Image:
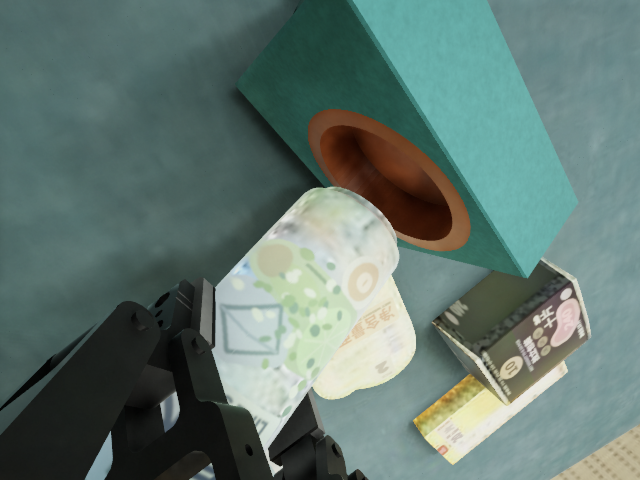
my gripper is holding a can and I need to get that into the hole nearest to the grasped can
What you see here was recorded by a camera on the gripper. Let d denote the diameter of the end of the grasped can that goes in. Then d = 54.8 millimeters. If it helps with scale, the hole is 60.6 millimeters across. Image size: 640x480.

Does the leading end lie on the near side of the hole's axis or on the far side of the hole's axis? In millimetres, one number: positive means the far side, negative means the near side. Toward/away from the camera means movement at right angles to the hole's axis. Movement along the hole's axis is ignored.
33.1
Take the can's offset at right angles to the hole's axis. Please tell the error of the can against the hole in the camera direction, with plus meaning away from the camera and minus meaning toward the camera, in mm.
+33.1 mm
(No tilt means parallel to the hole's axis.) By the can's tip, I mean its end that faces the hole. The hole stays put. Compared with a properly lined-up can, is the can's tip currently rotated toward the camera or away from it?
The tip is rotated 9° away from the camera.
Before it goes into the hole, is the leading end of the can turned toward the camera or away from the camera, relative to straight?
away
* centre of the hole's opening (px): (380, 188)
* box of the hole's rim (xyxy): [320, 125, 452, 240]
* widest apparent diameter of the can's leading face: 94 px
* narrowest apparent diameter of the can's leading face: 43 px
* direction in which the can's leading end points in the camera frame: [0.61, -0.71, 0.35]
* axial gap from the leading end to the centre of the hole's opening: 5.4 mm
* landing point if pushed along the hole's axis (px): (364, 212)
